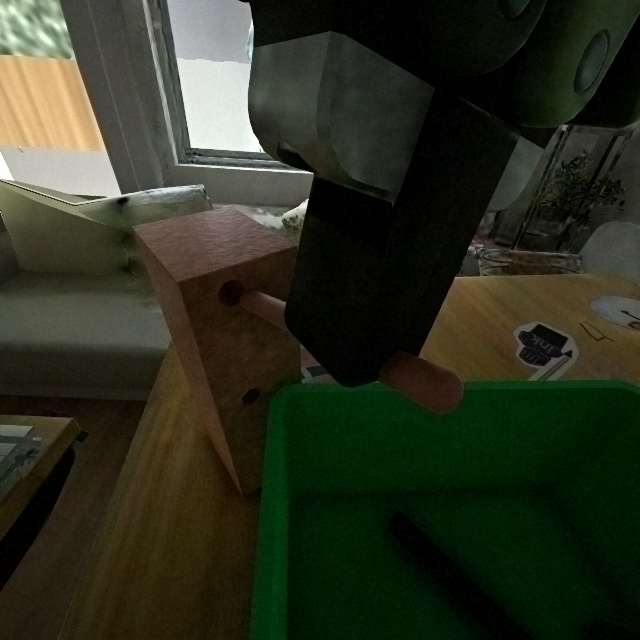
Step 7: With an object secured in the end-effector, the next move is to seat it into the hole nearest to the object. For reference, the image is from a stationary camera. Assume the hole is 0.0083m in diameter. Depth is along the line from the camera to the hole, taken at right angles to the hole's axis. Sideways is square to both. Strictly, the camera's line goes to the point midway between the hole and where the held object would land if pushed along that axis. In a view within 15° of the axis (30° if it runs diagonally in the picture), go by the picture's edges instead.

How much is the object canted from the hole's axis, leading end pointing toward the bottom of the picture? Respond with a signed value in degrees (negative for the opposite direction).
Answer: +7

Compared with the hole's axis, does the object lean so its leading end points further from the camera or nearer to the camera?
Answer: further

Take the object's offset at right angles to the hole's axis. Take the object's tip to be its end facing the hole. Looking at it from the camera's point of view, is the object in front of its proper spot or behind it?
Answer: behind

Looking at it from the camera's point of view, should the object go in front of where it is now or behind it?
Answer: front
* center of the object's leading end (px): [247, 297]
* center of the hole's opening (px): [232, 293]
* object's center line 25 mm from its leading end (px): [292, 319]
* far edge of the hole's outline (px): [241, 301]
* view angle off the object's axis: 26°
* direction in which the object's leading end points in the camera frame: [-0.58, -0.25, 0.77]
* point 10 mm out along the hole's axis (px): [249, 309]
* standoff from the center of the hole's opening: 1.3 mm
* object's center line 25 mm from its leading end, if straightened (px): [297, 343]
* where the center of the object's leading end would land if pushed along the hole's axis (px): [245, 295]
